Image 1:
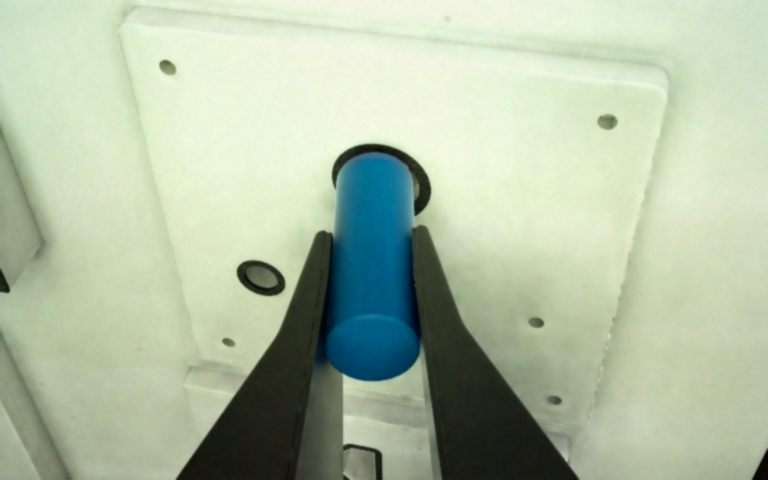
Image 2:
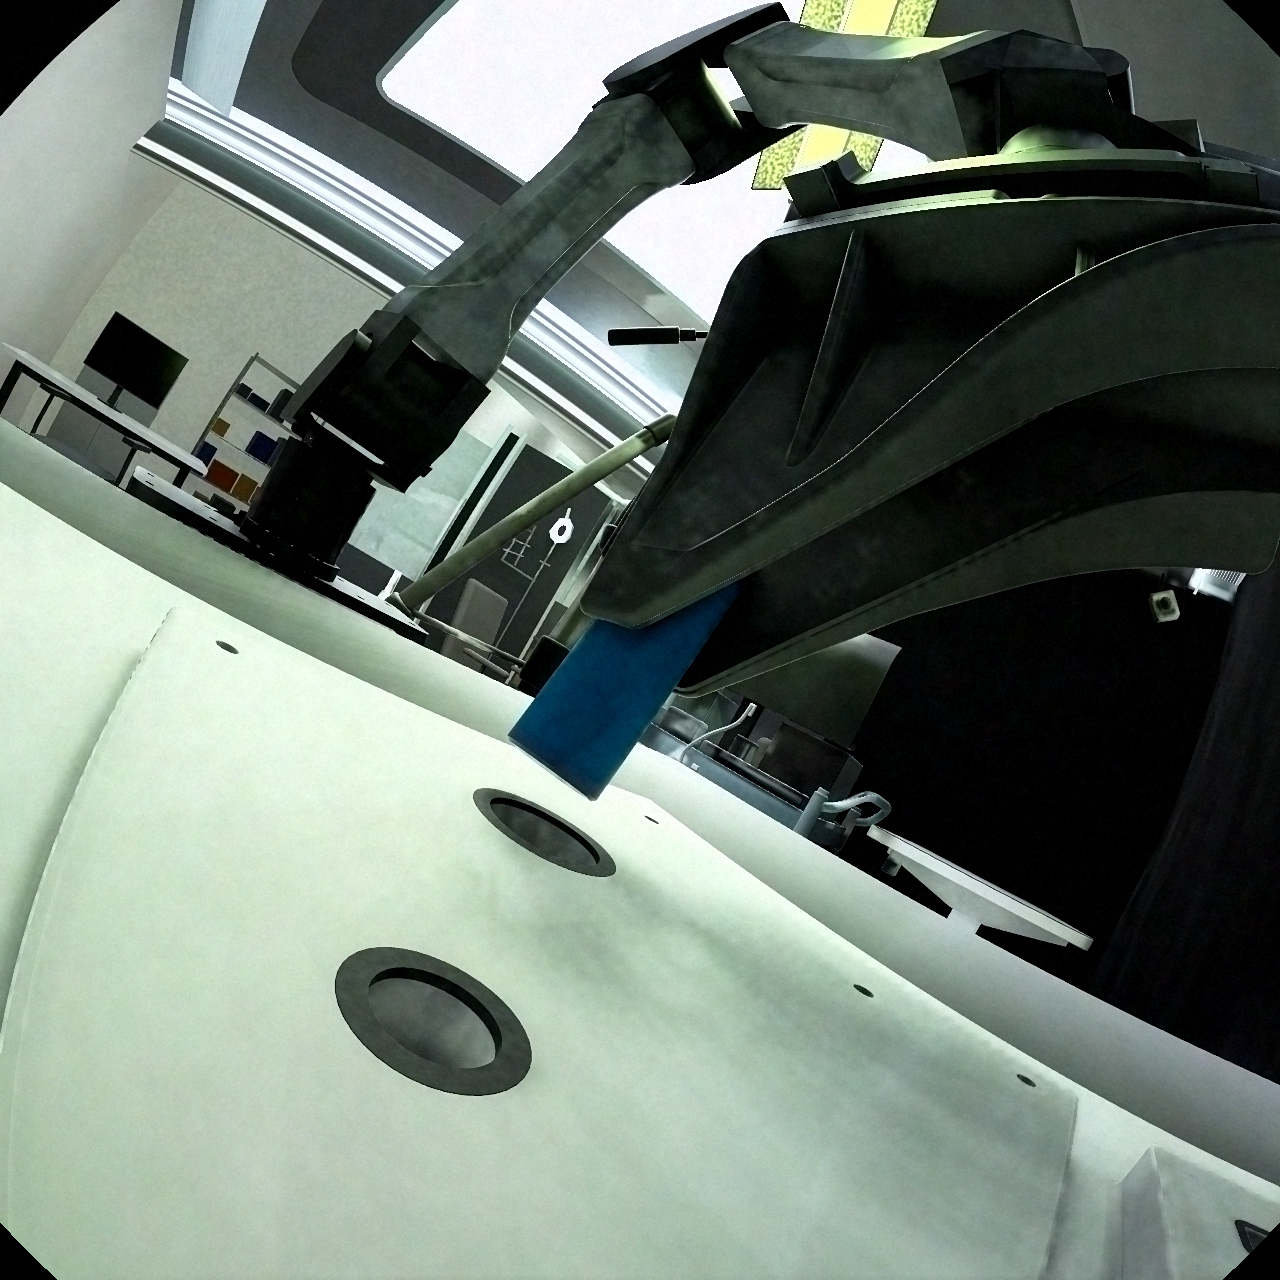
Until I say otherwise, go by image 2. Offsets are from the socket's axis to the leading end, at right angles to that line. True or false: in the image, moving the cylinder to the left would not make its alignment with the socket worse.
False

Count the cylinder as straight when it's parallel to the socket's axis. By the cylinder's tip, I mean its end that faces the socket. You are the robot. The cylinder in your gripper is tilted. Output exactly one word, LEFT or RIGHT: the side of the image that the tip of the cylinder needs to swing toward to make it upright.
RIGHT

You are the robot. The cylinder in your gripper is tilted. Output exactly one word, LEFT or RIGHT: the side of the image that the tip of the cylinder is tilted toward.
LEFT

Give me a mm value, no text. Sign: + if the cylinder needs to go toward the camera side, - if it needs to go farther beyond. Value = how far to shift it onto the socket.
5

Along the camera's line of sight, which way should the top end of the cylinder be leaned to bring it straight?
Toward the camera

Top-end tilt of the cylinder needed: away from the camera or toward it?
The top end needs tilting 13° toward the camera.

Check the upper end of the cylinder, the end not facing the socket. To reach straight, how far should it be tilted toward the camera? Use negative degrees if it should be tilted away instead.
13°
